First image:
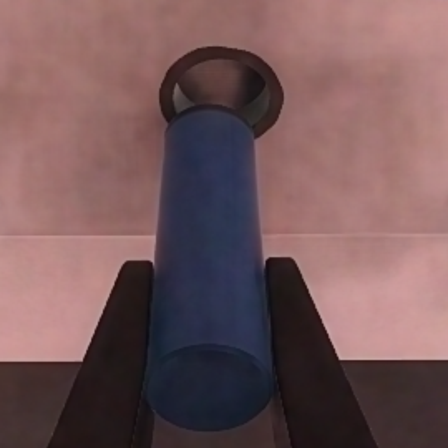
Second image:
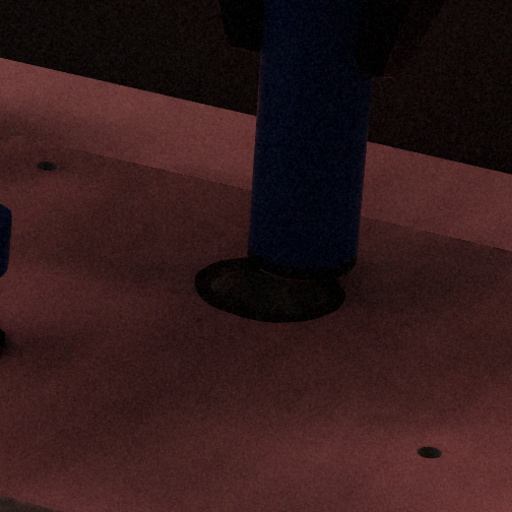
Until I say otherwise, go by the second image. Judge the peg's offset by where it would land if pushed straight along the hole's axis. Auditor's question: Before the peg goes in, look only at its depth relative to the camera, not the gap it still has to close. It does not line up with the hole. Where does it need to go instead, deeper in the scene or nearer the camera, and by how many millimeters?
Nearer the camera, 5.7 mm
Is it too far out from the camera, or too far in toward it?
Too far out from the camera, 5.7 mm.
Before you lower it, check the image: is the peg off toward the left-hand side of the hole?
No
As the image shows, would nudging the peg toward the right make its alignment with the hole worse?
Yes
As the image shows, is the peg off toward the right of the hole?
Yes
